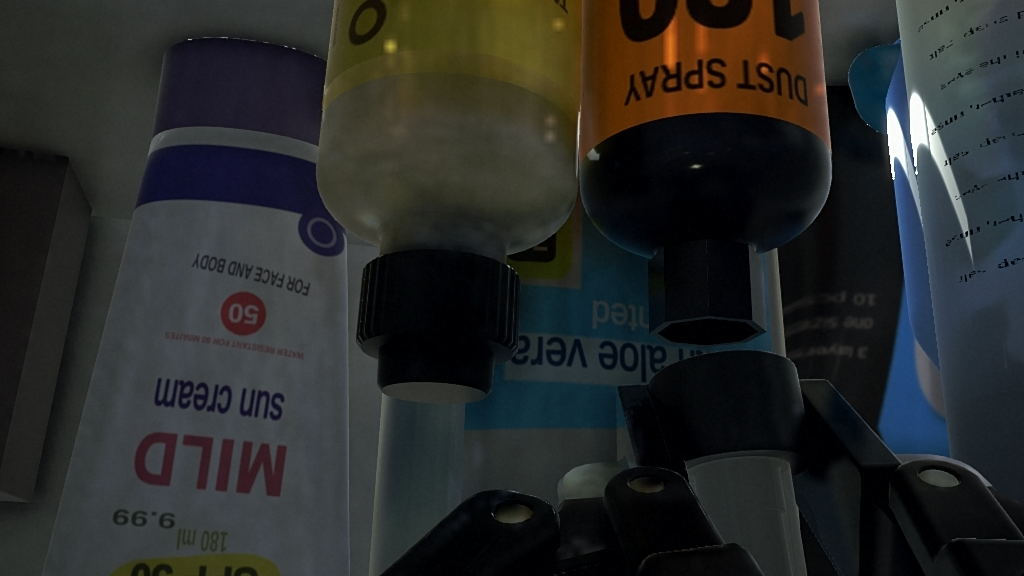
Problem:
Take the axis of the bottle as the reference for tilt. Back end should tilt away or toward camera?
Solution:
away
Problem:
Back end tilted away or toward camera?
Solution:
toward
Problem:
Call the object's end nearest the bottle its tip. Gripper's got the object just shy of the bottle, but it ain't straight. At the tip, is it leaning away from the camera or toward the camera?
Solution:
Away
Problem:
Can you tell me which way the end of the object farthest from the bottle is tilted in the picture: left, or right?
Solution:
Right
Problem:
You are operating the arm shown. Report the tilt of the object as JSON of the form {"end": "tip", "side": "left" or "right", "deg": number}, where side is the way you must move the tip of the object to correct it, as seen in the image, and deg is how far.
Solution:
{"end": "tip", "side": "right", "deg": 6}
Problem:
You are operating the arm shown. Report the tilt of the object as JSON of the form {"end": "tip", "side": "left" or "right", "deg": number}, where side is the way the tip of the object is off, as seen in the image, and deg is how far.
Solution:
{"end": "tip", "side": "left", "deg": 6}
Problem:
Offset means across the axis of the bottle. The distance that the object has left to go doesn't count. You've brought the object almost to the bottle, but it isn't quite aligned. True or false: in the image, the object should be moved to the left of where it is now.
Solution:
True
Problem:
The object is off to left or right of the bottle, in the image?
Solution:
Right
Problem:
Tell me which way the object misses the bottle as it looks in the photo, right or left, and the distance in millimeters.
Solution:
Right, 2.0 millimeters
